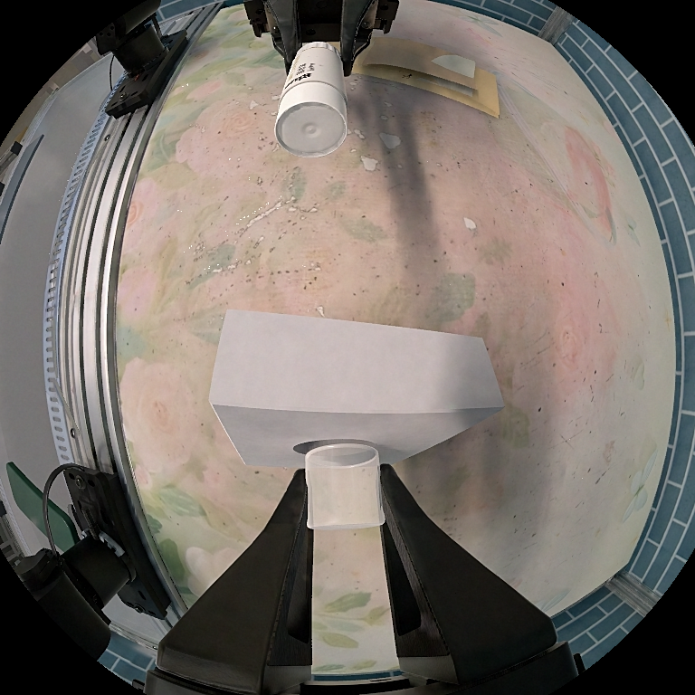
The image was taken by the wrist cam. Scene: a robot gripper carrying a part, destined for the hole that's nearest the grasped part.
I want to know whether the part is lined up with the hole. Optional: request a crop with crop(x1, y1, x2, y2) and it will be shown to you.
crop(270, 430, 420, 580)
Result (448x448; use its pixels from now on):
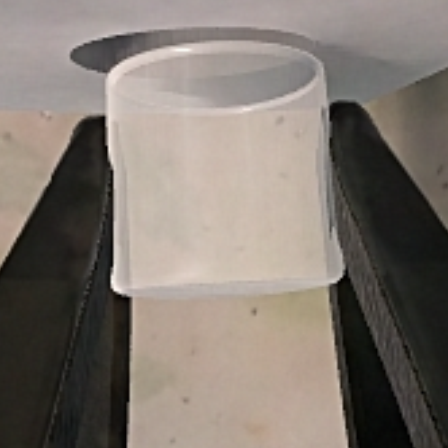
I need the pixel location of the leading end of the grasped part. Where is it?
(215,79)
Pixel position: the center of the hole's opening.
(192,56)
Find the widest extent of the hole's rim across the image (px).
246 px
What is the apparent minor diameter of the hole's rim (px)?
50 px
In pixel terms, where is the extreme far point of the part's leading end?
(216,109)
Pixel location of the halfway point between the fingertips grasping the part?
(219,143)
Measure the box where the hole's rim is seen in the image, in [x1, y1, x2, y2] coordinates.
[69, 27, 315, 78]
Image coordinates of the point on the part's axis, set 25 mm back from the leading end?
(228,287)
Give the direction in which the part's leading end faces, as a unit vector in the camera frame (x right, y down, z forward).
[-0.06, -0.75, 0.66]
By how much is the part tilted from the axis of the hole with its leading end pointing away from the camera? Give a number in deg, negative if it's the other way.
9
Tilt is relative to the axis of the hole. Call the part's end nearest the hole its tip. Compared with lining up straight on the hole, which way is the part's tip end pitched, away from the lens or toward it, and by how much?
Away from the lens, 9°
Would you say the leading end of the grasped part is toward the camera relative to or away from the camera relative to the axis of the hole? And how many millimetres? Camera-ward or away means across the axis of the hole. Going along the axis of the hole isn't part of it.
away, 2.5 mm
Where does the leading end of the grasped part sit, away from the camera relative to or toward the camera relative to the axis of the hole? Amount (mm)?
away, 2.5 mm
